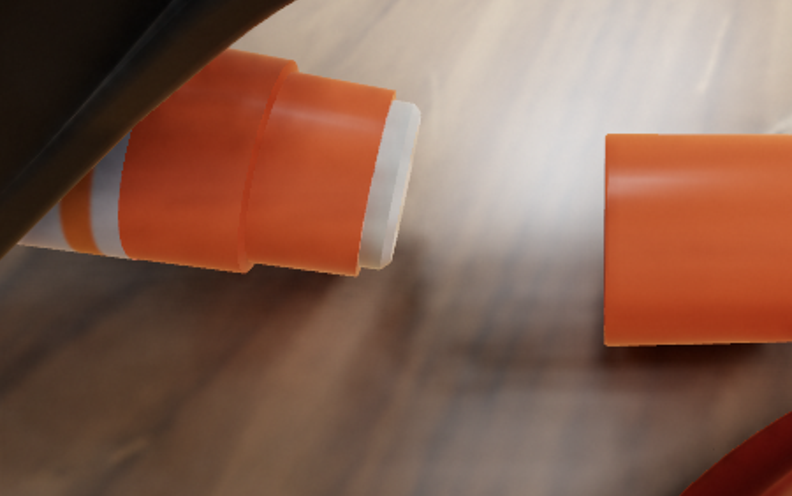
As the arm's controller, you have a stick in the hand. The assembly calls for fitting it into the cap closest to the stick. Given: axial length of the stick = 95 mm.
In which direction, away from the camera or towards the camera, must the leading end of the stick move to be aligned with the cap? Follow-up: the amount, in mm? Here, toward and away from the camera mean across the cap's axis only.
Unclear from this view: somewhere between 10.0 mm towards and 20.0 mm away. A closer look or another angle would help.

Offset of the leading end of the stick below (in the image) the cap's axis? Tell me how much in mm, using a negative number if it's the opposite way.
-6.5

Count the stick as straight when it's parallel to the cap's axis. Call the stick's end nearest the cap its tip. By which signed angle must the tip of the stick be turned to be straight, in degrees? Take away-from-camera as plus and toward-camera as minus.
-12°

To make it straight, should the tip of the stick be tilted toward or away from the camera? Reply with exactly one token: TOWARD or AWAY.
TOWARD

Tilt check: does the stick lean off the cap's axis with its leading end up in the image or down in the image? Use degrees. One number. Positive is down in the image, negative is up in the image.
+9
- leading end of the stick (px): [406, 186]
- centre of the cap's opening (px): [604, 237]
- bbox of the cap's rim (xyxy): [604, 142, 605, 335]
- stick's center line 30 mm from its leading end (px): [142, 144]
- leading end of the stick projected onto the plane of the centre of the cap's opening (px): [604, 185]
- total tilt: 15°
